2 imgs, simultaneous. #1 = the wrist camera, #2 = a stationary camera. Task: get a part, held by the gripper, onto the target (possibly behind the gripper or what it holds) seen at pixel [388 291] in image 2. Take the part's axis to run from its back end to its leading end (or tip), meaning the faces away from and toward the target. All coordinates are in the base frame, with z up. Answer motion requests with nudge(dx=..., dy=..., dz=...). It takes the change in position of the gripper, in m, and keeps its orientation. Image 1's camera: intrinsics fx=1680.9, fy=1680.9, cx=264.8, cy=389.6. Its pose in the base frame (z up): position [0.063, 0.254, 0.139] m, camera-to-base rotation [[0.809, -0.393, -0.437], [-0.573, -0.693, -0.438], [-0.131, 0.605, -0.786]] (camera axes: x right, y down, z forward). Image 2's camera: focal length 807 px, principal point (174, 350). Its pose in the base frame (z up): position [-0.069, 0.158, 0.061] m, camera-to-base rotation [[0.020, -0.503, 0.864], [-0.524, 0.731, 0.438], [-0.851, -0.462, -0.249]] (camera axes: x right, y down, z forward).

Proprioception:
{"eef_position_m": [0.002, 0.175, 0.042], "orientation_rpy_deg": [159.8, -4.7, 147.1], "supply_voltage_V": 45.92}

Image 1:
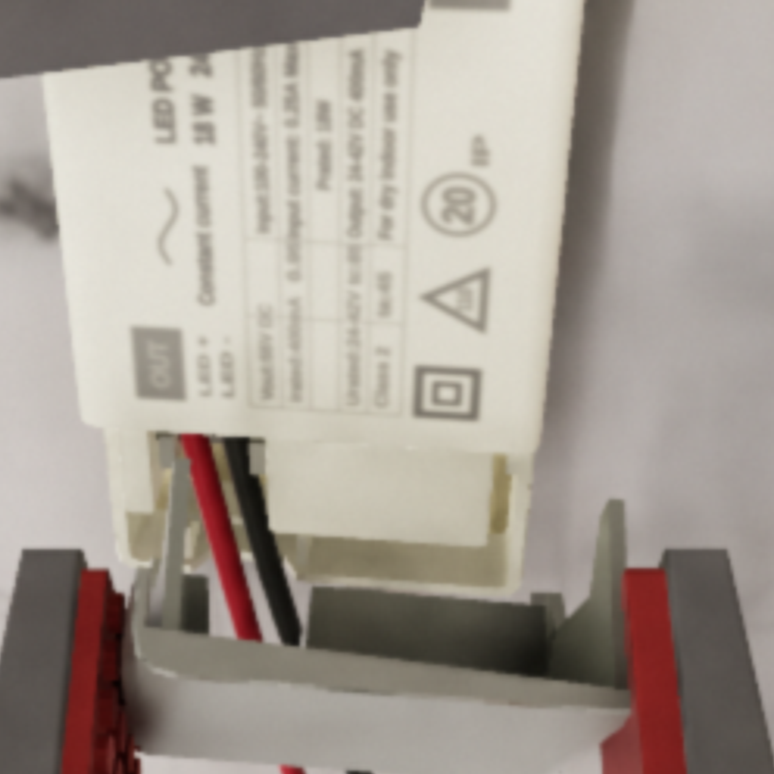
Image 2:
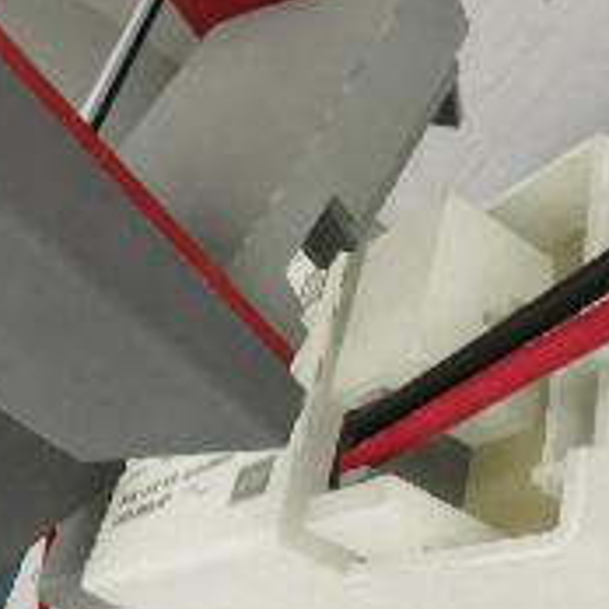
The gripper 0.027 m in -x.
nudge(dx=-0.027, dy=0.000, dz=0.000)

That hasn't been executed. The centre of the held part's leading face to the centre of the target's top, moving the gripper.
nudge(dx=-0.002, dy=-0.003, dz=-0.009)
